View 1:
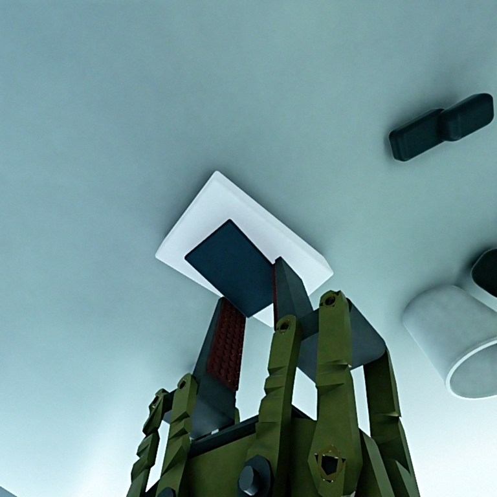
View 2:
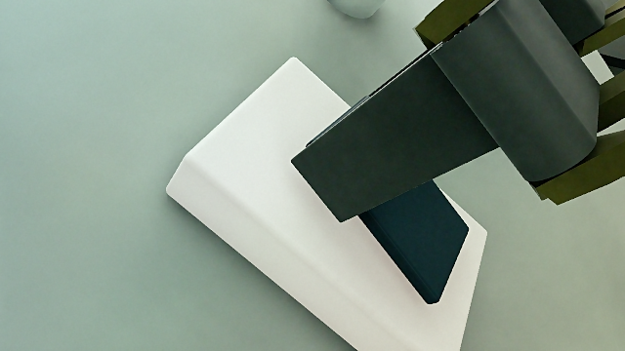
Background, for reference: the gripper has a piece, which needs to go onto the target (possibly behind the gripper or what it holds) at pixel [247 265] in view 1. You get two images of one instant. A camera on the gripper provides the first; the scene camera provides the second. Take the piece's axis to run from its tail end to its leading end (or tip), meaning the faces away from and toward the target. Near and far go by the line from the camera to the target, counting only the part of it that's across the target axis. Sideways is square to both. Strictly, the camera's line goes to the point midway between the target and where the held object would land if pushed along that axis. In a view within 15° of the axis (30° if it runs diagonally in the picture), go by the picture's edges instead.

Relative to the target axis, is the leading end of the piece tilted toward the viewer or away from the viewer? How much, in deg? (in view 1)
1.7 degrees away
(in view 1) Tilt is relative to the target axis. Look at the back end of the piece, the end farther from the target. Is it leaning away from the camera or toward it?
Toward it
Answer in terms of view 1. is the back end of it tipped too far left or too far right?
left
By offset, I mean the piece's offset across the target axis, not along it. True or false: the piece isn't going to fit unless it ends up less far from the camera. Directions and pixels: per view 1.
False
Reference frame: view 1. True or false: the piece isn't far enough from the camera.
True
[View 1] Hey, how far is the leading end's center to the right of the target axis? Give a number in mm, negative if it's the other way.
-5
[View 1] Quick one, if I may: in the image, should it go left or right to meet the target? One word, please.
right
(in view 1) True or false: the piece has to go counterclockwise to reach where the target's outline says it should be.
True.
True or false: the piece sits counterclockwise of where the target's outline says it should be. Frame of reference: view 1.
False.
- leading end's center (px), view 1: x=240, y=270
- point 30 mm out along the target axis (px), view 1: x=249, y=293
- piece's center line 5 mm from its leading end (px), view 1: x=239, y=275
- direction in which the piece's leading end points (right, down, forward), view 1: [0.08, -0.44, 0.89]
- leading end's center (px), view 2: x=390, y=195
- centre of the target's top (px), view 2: x=366, y=200
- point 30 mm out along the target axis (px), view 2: x=428, y=159
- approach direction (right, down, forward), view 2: [-0.50, 0.44, 0.74]
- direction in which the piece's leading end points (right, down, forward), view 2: [-0.61, 0.40, 0.68]
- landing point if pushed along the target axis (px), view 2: x=378, y=203
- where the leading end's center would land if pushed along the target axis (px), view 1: x=240, y=265
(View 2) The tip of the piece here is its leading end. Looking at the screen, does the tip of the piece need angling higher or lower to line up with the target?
Lower
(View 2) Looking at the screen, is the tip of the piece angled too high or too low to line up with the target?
Too high
